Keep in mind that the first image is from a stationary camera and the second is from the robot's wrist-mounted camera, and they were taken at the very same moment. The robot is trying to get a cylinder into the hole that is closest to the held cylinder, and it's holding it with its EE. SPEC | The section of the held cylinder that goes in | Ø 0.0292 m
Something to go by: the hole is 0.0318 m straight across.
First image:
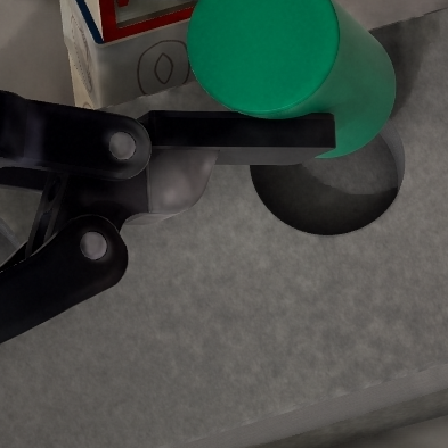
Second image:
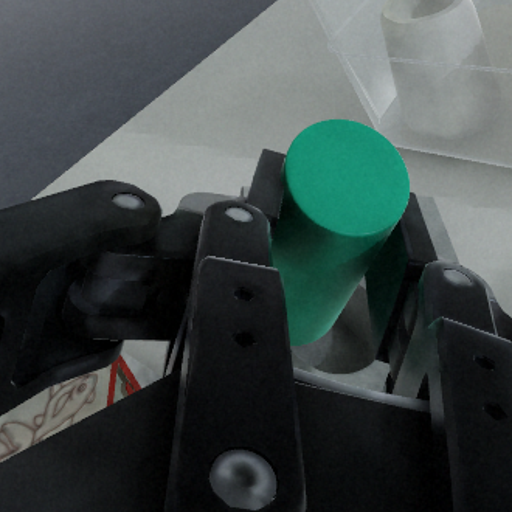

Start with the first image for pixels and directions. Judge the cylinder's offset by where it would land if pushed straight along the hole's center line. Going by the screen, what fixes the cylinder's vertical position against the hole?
Bring it lower

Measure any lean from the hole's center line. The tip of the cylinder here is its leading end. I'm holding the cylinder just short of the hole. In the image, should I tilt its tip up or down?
Down

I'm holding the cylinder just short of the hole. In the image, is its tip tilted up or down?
Up

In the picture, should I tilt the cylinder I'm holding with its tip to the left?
Yes

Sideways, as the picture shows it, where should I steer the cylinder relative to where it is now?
Further right
